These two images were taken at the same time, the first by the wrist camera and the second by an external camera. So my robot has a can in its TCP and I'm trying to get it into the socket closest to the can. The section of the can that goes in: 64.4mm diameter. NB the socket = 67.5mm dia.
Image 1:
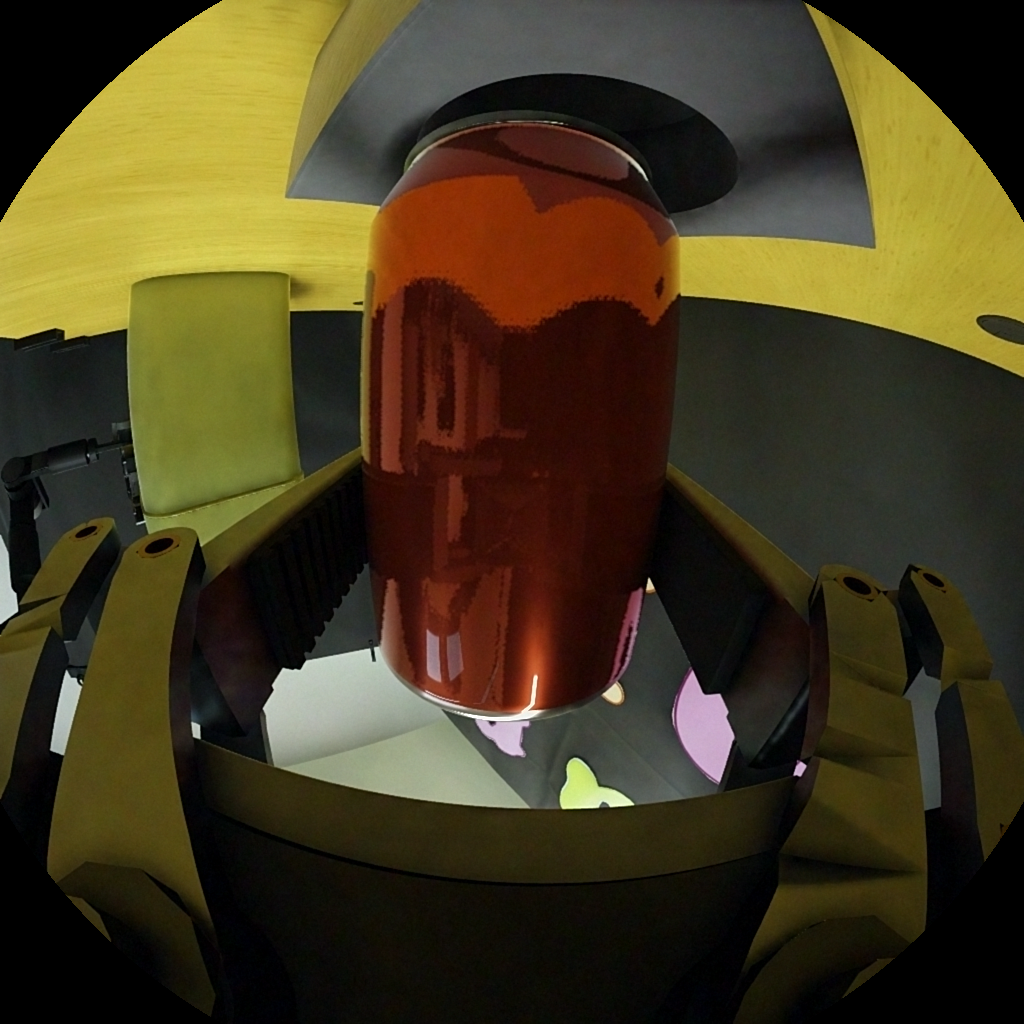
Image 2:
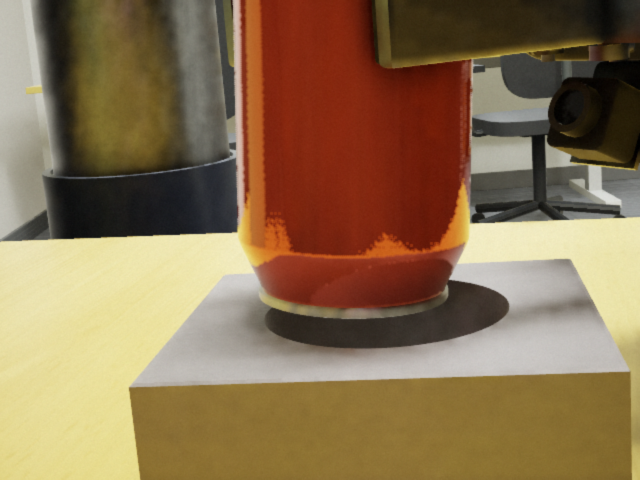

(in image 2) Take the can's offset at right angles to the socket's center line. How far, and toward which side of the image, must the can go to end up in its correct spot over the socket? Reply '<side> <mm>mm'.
right 8.8mm
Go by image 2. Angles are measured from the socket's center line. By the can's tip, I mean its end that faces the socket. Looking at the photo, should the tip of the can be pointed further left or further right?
It should be pointed further right.
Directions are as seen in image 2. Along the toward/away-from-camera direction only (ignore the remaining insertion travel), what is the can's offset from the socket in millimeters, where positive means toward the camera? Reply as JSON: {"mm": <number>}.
{"mm": -6.5}
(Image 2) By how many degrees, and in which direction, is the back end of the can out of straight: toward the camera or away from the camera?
2°, away from the camera
